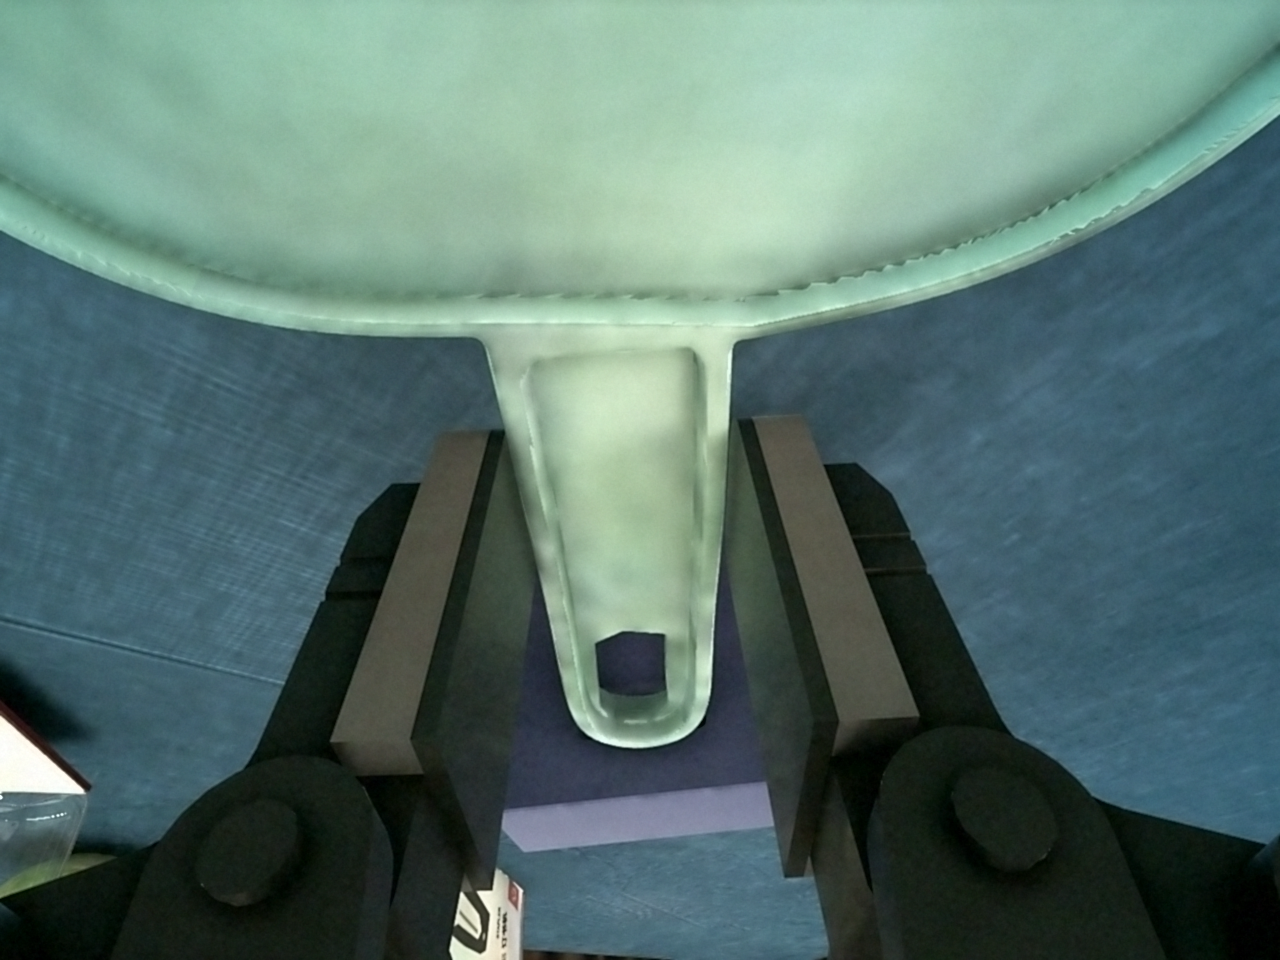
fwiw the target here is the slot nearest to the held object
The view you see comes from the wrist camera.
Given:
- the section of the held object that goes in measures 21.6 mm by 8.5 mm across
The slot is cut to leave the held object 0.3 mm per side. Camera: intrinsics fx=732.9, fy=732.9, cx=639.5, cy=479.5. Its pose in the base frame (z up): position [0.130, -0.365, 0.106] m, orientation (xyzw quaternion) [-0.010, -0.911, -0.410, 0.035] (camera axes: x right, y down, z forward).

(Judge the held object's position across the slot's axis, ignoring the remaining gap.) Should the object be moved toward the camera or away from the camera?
away from the camera

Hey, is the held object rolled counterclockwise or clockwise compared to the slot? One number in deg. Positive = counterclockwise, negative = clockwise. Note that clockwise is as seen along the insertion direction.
-1.5

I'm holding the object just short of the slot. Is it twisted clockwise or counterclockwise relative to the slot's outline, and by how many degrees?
Clockwise, 1.5 degrees.

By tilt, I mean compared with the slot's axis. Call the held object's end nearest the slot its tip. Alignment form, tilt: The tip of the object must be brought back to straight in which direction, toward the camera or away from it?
The tip must be brought back 3.1° away from the camera.

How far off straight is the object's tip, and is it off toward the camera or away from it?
3.1°, toward the camera

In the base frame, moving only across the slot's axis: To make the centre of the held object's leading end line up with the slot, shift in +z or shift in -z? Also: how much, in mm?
-z, 4 mm

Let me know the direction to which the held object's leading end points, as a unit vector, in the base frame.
[-0.05, 1.00, 0.08]

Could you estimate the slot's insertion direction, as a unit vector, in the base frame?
[-0.15, 0.99, 0.00]

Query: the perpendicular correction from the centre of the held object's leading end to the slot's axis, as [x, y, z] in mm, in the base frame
[0.2, 0.0, -4.1]

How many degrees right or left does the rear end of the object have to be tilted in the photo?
6.4° left.

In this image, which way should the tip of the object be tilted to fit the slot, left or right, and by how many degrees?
Right, 6.4 degrees
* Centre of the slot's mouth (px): [639, 708]
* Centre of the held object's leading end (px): [640, 726]
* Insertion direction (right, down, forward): [0.14, 0.65, 0.75]
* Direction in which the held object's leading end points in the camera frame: [0.05, 0.72, 0.70]
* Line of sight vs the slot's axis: 24.8°
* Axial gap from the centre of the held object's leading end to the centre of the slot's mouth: 2 mm
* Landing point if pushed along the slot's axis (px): [642, 731]
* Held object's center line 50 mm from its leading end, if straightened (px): [582, 552]
